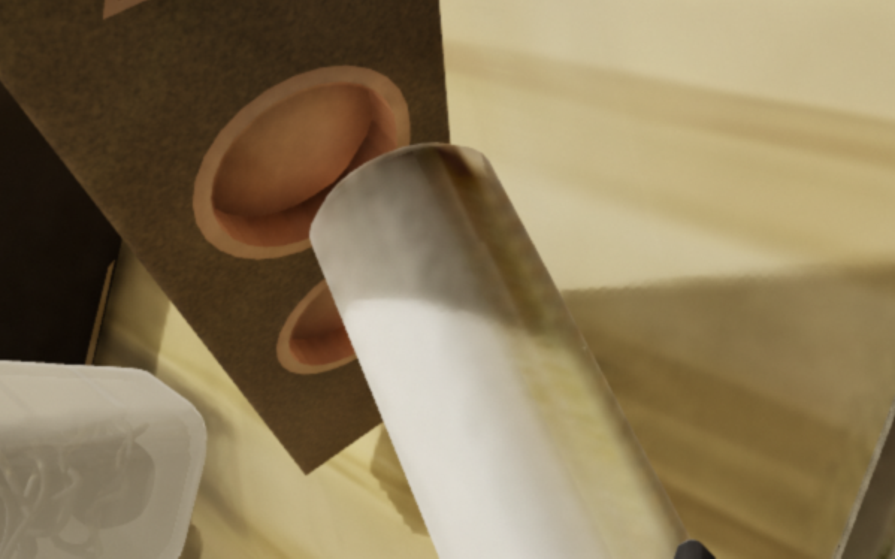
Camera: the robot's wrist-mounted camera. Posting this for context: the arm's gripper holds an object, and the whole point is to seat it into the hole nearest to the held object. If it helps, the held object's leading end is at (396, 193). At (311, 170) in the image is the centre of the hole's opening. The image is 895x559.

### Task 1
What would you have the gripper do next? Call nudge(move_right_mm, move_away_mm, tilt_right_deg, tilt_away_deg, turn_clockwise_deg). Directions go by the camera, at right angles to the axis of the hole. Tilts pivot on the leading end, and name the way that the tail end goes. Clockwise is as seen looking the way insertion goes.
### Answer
nudge(-11.6, -4.0, 14, -5, 0)

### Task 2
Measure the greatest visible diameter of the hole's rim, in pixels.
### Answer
208 px

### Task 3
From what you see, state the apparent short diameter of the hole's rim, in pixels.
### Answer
134 px

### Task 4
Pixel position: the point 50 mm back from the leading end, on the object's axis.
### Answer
(489, 391)

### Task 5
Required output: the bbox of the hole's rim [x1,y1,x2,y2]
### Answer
[211, 82, 396, 246]

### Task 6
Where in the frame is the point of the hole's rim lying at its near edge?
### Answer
(259, 114)

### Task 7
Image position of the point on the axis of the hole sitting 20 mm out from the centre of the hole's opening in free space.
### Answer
(357, 226)

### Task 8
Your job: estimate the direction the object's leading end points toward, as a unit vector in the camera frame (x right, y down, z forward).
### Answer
[-0.41, -0.84, 0.35]

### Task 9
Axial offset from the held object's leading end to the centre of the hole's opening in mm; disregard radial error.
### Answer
17.4 mm

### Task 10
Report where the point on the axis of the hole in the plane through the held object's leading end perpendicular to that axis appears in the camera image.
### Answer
(350, 218)

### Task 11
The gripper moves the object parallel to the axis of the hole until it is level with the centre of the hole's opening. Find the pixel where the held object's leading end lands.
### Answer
(356, 146)

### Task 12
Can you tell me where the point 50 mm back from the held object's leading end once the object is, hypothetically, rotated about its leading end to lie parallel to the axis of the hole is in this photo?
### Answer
(536, 352)

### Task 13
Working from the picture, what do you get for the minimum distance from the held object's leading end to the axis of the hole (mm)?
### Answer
12.3 mm
